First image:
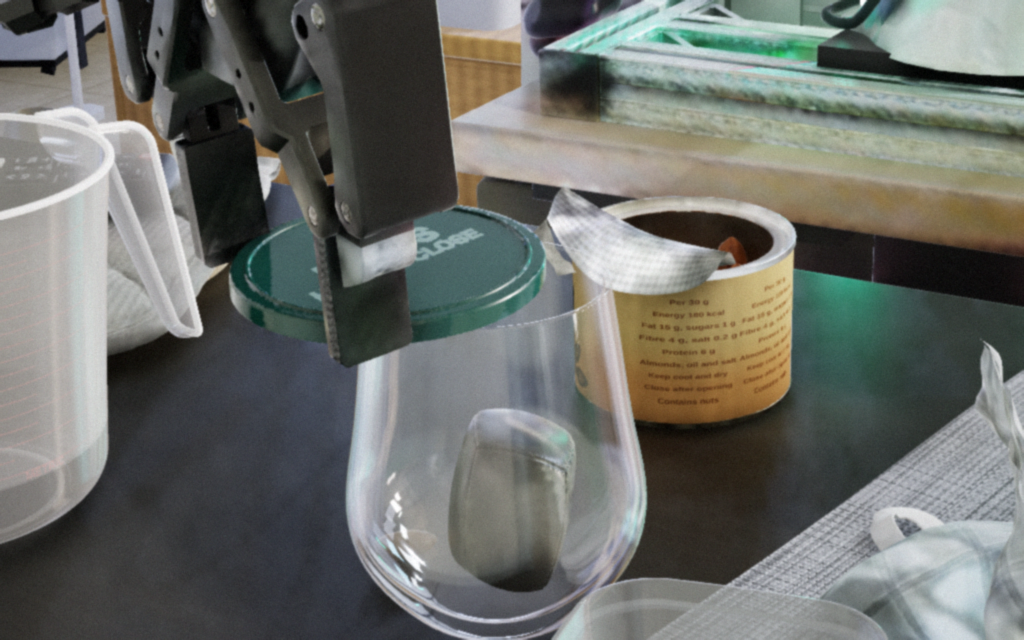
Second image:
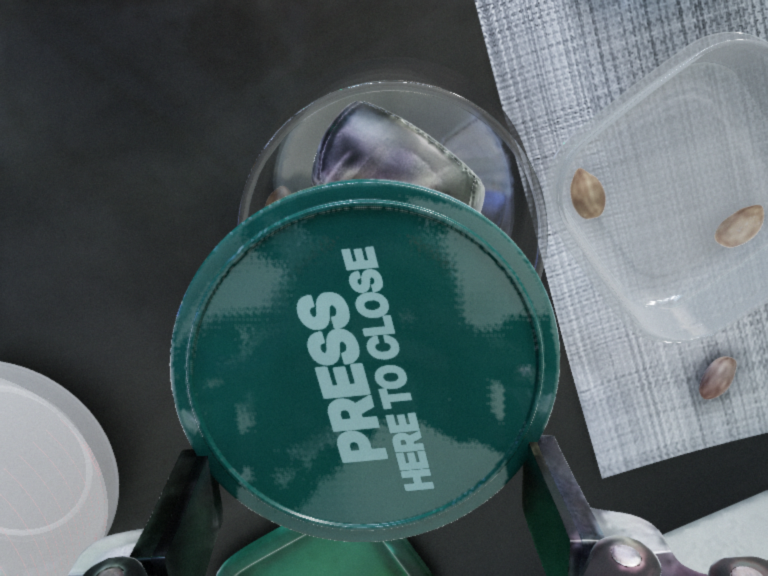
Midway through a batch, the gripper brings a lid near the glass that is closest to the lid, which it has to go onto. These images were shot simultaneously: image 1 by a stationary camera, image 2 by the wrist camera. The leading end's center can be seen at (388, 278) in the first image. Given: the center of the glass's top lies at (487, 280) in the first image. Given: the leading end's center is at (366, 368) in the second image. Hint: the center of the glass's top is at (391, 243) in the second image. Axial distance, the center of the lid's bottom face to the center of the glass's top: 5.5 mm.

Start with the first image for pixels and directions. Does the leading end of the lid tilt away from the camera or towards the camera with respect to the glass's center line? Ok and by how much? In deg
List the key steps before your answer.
If it were straight, the lid would be seen about 69° from end-on
It's seen about 66° from end-on
Its rear end leans 69 - 66 = 3° towards the camera, so its leading end points away from the camera
So: away, 3 deg

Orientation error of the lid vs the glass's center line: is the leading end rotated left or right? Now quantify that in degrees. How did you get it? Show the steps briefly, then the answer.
Leading end at (388, 278)
10 mm back along its center line: (386, 245)
If it were straight, that would be at (386, 245)
The difference has a component of 0.2 px left
At about 3.59 px/mm, that's 0.2 / 3.59 = 0.1 mm
Its rear end leans asin(0.1 / 10) = 1° that way, so its leading end points right
So: right, 1 deg

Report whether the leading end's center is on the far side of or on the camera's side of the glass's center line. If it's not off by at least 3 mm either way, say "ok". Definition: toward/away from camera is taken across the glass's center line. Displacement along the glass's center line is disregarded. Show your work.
Leading end at (388, 278), glass at (487, 280)
Gap along the axis ≈ 5.5 mm
Pushed straight on, it lands at (389, 296)
Its miss has a component of 10.8 px towards the camera
Scale that way ≈ 1.3 px/mm
Offset = 10.8 / 1.3 = 8.3 mm
So: camera's side

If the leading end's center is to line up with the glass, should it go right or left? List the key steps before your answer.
Leading end at (388, 278), glass at (487, 280)
Gap along the axis ≈ 5.5 mm
Pushed straight on, it lands at (389, 296)
Its miss has a component of 98.5 px left
Scale that way ≈ 3.51 px/mm
Offset = 98.5 / 3.51 = 28.1 mm
So: right
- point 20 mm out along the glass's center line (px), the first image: (484, 214)
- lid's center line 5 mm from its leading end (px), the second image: (365, 377)
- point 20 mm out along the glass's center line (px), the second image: (391, 263)
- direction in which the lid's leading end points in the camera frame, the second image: [-0.02, -0.29, 0.96]
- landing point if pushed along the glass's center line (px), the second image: (367, 359)

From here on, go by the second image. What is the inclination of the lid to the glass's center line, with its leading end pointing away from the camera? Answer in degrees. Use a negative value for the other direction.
-1
